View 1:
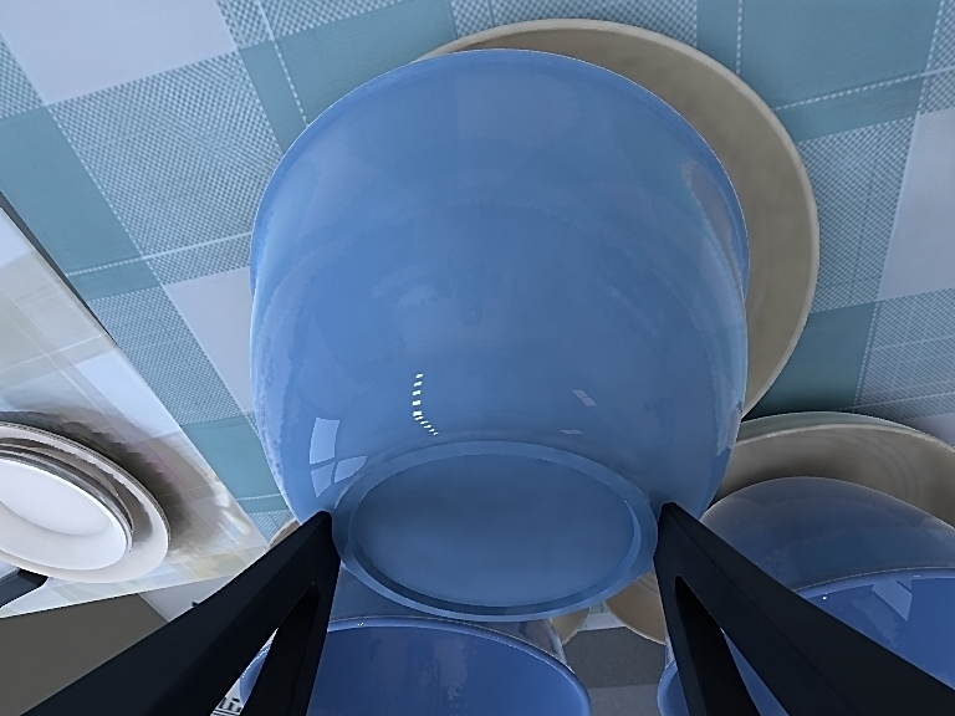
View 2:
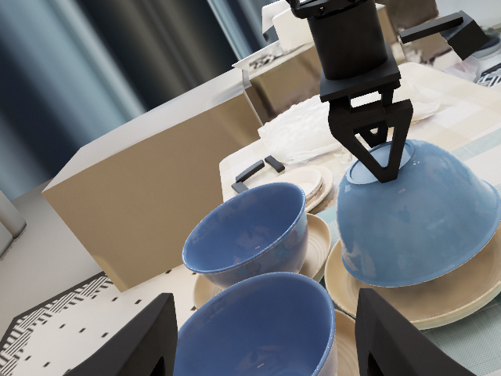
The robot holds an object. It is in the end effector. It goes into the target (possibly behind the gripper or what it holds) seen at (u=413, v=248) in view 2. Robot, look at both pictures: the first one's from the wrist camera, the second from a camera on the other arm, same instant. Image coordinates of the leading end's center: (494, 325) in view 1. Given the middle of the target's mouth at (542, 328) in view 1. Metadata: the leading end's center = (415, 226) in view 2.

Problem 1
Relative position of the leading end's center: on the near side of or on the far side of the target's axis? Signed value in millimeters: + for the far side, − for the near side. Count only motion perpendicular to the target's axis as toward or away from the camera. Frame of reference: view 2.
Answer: 17.5

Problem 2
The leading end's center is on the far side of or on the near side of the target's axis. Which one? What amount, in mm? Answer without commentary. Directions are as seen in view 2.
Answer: far side, 17.5 mm

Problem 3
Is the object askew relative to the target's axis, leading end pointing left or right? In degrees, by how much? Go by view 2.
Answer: right, 5 degrees

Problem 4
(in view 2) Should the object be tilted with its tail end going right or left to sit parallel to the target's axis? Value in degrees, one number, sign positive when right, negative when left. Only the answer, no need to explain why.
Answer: 5

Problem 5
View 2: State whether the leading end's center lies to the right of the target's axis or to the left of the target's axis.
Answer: right

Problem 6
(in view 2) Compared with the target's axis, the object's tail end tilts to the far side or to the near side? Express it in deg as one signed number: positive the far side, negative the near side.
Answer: 1
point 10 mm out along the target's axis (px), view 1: (544, 342)
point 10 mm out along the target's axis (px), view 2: (410, 240)
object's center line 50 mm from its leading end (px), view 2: (395, 190)
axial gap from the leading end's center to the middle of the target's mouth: 11.7 mm
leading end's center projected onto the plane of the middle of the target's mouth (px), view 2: (419, 235)
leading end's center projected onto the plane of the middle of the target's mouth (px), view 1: (494, 309)

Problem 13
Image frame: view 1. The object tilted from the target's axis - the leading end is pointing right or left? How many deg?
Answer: right, 1 degree

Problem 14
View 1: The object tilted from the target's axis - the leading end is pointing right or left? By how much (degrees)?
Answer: right, 1 degree

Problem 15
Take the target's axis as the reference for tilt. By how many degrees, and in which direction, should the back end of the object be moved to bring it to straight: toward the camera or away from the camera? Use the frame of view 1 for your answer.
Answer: 5°, toward the camera
